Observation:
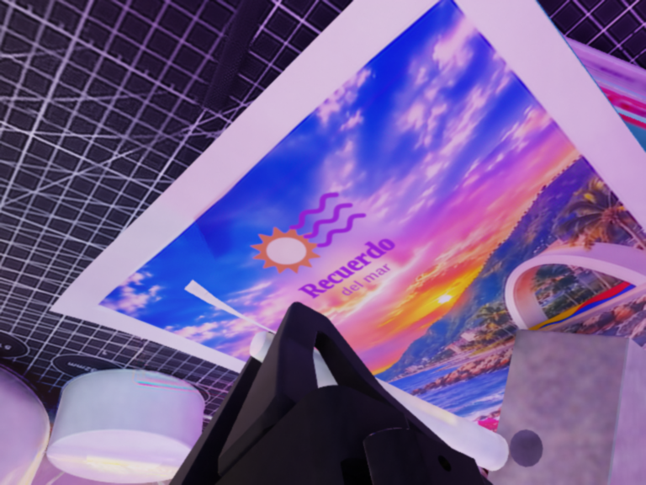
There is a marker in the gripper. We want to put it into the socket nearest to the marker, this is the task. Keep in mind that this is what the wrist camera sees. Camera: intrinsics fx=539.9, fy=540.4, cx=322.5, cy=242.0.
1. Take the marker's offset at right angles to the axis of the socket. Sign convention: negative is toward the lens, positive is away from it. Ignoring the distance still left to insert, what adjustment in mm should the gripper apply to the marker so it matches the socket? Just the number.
2
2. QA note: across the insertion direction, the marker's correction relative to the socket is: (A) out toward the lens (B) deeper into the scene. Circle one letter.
B
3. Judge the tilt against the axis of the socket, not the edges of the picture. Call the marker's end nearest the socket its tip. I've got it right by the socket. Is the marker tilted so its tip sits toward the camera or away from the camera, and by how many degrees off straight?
Tip toward the camera, 7°
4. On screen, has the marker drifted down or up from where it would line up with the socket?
Down
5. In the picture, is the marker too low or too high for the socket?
It's too low in the picture.
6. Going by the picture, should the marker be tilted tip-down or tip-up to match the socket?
tip-up
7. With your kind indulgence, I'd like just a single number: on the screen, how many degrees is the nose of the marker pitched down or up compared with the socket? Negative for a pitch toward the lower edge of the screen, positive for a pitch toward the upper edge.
-2°
